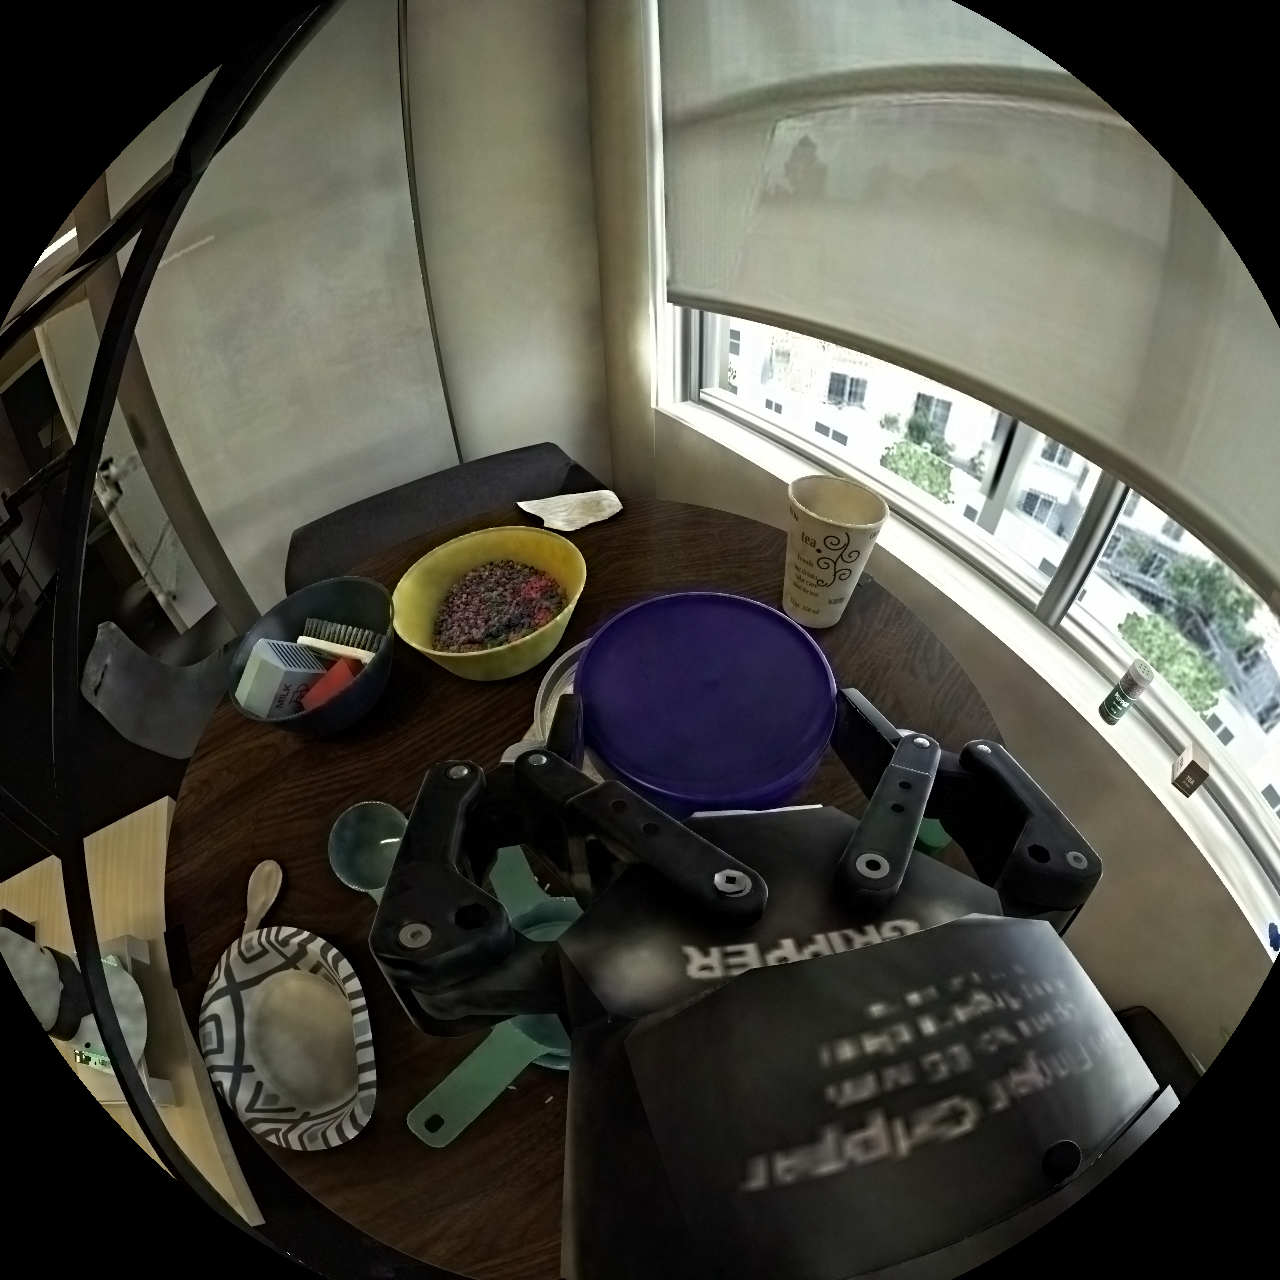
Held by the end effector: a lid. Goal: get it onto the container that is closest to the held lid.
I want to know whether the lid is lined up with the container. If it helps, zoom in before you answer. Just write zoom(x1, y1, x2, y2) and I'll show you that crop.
zoom(380, 370, 1020, 1010)
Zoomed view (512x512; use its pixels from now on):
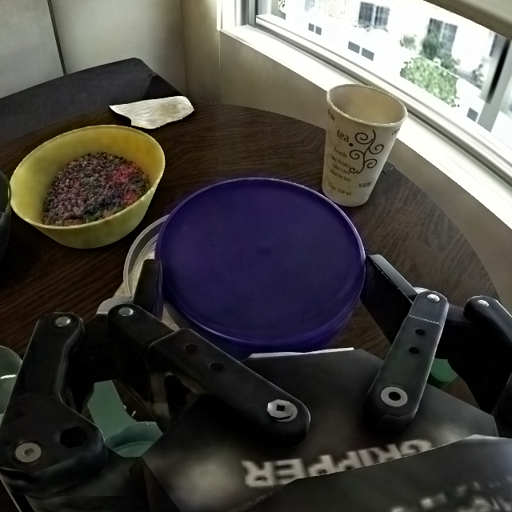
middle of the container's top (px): [207, 264]
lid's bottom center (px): [260, 268]
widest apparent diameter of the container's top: 170 px
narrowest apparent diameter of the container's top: 137 px
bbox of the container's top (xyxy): [122, 205, 292, 342]
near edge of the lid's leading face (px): [260, 364]
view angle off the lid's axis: 36°
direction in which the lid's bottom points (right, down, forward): [0.02, 0.69, 0.72]
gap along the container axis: 15.1 mm
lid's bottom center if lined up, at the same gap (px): [207, 245]
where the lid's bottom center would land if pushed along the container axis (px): [258, 286]

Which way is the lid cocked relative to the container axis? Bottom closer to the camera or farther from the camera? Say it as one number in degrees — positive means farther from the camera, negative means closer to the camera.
1

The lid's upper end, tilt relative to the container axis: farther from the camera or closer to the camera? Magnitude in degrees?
closer, 1°

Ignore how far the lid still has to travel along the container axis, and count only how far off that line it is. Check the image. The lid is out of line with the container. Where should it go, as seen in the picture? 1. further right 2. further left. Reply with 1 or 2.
2

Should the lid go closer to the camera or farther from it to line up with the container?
Farther

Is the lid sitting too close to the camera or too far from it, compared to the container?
Too close
